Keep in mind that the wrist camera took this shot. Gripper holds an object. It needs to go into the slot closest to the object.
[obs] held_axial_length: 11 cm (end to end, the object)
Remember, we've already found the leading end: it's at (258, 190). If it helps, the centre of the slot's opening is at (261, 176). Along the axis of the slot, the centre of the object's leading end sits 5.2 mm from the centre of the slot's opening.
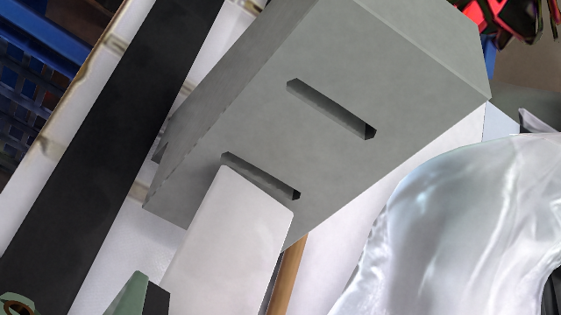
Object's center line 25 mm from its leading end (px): (236, 240)
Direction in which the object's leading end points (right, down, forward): [0.29, -0.68, 0.67]
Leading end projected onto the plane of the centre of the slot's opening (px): (260, 181)
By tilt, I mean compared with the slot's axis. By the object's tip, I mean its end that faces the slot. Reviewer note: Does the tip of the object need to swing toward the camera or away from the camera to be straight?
The tip needs to swing 1.5° away from the camera.
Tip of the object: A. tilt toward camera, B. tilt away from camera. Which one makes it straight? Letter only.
B
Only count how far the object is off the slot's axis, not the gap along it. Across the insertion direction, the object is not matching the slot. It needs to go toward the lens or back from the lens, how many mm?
Toward the lens, 2.7 mm.
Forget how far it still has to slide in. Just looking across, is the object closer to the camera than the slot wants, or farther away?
farther away
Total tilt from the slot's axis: 8.7°
